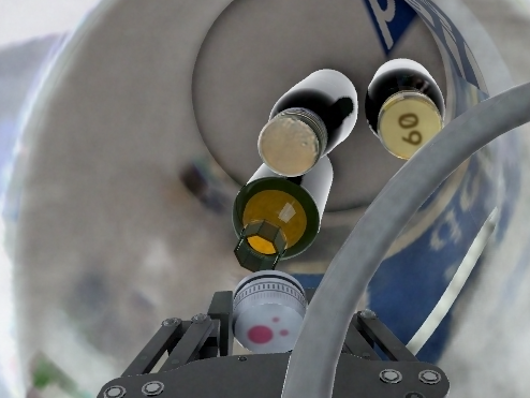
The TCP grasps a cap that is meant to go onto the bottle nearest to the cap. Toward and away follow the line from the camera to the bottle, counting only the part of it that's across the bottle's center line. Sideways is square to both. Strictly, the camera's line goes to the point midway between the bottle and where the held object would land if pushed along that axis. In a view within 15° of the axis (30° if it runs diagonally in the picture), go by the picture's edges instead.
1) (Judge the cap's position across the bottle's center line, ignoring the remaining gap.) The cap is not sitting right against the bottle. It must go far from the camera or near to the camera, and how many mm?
Far from the camera, by 7.4 mm.

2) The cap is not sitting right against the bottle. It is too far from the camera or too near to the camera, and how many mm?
Too near to the camera, by 7.4 mm.

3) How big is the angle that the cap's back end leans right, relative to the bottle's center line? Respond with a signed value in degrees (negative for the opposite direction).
14

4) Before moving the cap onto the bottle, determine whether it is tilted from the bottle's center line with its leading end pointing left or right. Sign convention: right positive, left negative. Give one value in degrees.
-14

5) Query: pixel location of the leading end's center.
[269, 299]

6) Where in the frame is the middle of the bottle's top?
[256, 254]

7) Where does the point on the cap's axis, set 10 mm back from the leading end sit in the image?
[269, 315]

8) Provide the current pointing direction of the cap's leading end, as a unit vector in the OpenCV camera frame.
[-0.09, -0.60, 0.79]

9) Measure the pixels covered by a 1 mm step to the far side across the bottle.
1.7

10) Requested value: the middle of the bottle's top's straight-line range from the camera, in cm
19.9 cm

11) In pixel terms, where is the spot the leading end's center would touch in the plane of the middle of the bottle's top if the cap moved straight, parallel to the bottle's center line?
[287, 254]

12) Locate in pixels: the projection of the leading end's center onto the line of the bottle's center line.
[234, 298]
